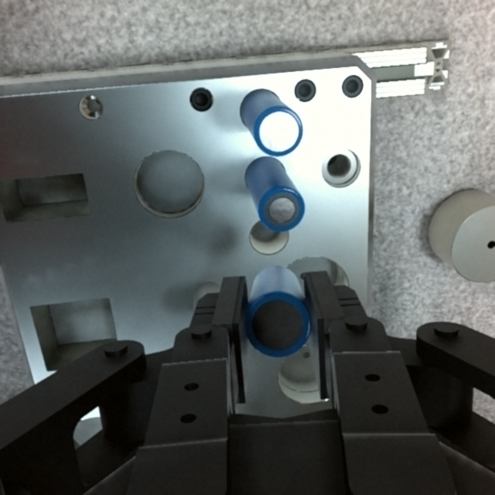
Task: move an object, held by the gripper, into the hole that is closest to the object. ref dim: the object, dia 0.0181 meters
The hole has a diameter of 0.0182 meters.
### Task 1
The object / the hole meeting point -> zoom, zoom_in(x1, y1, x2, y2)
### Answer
zoom_in(130, 180, 410, 460)
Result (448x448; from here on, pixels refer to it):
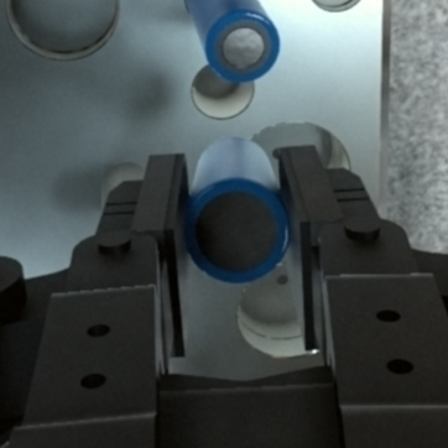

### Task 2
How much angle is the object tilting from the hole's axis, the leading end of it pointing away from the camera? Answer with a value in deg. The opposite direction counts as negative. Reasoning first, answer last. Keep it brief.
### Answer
Leading end at (233, 173)
50 mm back along its center line: (235, 215)
If it were straight, that would be at (275, 294)
The difference has a component of 78.0 px toward the camera
At about 4.55 px/mm, that's 78.0 / 4.55 = 17.1 mm
Its rear end leans asin(17.1 / 50) = 20° that way, so its leading end points away from the camera
Answer: +20

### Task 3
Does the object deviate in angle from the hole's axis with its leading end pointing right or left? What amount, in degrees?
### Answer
right, 2°

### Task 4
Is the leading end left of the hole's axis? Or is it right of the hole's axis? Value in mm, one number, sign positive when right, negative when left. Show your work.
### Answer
Leading end at (233, 173), hole at (222, 90)
Gap along the axis ≈ 54.7 mm
Pushed straight in, it lands at (205, 91)
Its miss has a component of 16.4 px left
Scale that way ≈ 3.32 px/mm
Offset = 16.4 / 3.32 = 4.9 mm
Answer: -4.9
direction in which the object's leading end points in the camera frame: [0.05, -0.08, 1.00]
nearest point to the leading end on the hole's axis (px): (255, 171)
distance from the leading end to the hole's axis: 5.2 mm
